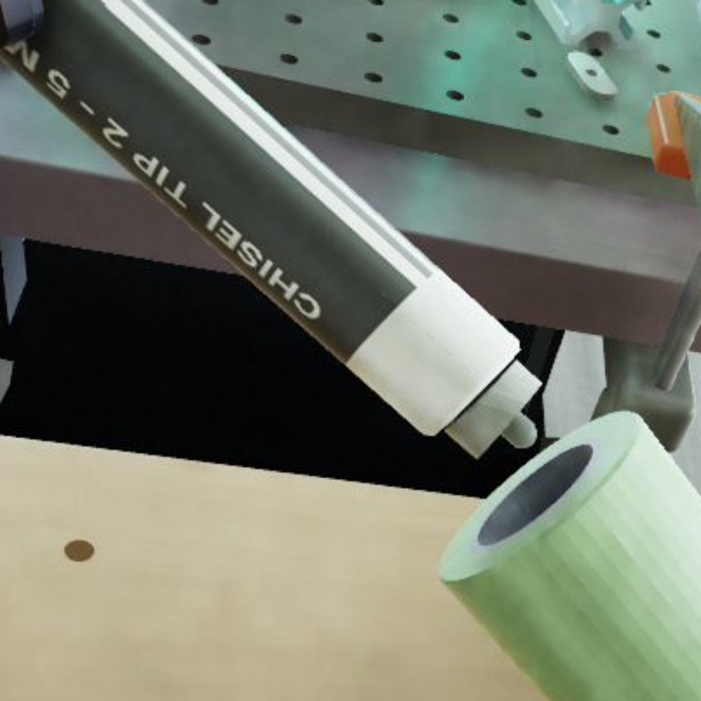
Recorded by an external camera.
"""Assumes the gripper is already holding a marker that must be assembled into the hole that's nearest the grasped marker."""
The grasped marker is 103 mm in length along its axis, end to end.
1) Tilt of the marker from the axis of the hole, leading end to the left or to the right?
right

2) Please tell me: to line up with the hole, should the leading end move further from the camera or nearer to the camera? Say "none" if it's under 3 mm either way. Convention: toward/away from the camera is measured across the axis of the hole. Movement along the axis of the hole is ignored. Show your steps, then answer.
Leading end at (533, 443), hole at (534, 494)
Gap along the axis ≈ 5.6 mm
Pushed straight in, it lands at (559, 476)
Its miss has a component of 1.7 px nearer to the camera
Scale that way ≈ 1.9 px/mm
Offset = 1.7 / 1.9 = 0.9 mm
Final answer: none

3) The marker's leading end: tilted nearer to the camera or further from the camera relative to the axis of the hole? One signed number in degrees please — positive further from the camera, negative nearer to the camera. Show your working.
If it were straight, the marker would be seen about 77° from end-on
It's seen about 86° from end-on
Its tail end leans 86 - 77 = 9° further from the camera, so its leading end points nearer to the camera
Final answer: -9

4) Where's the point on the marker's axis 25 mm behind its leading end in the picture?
(388, 311)

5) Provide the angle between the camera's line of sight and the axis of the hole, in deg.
75°
